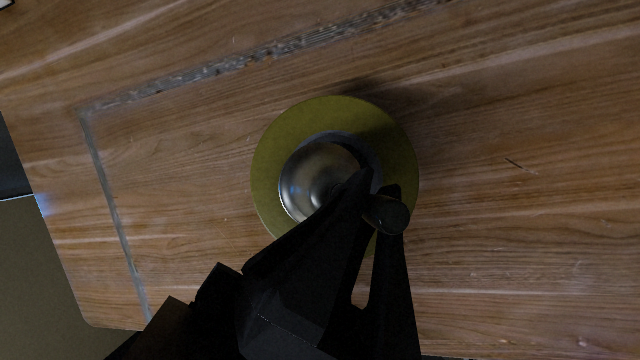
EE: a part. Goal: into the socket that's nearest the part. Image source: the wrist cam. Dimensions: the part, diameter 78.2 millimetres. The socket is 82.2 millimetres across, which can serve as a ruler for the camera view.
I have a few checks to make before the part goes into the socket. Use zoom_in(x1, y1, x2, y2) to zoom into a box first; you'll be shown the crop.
zoom_in(180, 60, 440, 320)
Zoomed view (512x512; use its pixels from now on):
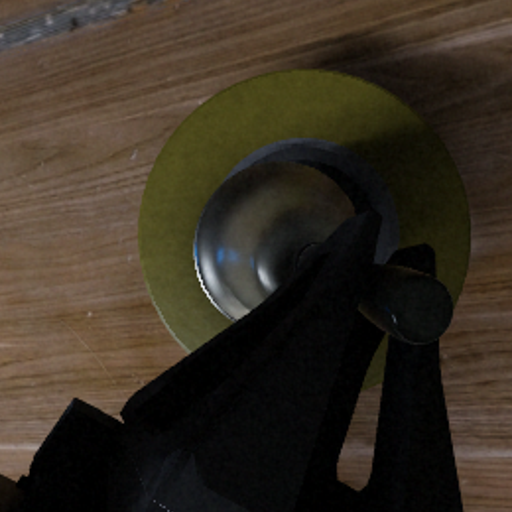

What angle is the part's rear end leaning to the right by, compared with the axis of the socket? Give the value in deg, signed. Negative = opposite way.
13

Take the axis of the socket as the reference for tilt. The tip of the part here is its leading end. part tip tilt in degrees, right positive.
-13

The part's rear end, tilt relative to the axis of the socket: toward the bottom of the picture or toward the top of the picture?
down

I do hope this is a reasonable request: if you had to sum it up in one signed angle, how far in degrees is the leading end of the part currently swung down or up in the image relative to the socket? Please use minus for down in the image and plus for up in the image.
+6°

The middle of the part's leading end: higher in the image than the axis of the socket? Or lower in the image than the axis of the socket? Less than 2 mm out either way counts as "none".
lower

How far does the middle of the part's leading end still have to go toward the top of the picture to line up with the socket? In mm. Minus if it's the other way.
7.5

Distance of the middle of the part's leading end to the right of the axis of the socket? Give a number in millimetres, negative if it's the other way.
-10.4

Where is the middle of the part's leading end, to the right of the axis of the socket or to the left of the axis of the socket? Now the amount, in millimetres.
10.4 mm left

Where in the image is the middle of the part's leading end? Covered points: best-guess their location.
(280, 248)

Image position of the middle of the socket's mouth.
(302, 232)

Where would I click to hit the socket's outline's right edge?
(389, 232)

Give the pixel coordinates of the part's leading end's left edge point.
(193, 250)

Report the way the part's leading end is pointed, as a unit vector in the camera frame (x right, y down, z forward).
[-0.20, -0.07, 0.98]

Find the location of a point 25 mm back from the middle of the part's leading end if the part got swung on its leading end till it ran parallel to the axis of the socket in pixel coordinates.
(279, 247)

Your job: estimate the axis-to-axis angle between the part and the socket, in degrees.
15
